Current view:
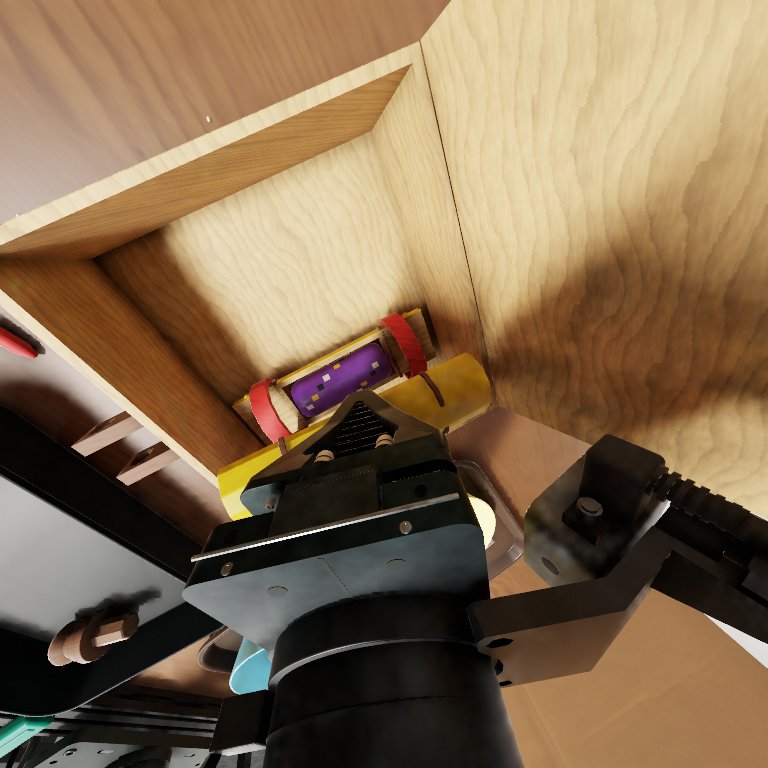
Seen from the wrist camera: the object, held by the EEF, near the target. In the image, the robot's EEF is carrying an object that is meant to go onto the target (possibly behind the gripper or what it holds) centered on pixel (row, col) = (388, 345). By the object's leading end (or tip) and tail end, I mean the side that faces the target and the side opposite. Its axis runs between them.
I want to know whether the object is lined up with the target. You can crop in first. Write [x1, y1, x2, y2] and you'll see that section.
[130, 260, 510, 640]
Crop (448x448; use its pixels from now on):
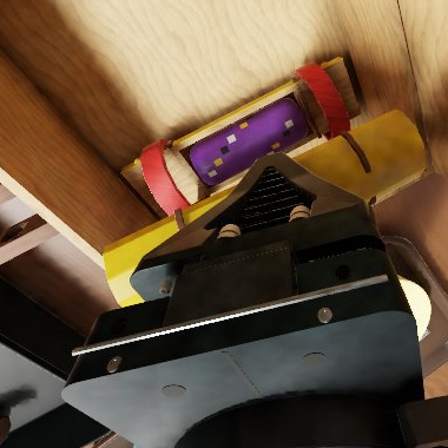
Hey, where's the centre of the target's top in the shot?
x=254, y=151
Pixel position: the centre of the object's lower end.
x=278, y=202
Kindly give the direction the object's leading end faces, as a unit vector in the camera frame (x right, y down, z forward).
[-0.39, -0.40, 0.83]
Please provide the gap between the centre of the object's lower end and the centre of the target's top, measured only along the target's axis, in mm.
40 mm
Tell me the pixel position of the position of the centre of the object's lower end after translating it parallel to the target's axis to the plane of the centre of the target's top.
x=263, y=165
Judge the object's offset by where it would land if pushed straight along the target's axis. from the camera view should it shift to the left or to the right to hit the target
to the left
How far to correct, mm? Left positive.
2 mm
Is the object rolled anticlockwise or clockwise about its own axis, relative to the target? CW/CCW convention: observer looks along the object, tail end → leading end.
clockwise
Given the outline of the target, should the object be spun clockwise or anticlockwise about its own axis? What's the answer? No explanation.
anticlockwise
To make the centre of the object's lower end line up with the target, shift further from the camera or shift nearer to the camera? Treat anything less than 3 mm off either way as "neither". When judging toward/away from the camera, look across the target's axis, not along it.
nearer
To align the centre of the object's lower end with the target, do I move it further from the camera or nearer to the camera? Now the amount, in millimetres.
nearer, 12 mm
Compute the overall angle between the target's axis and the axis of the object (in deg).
5.9 deg
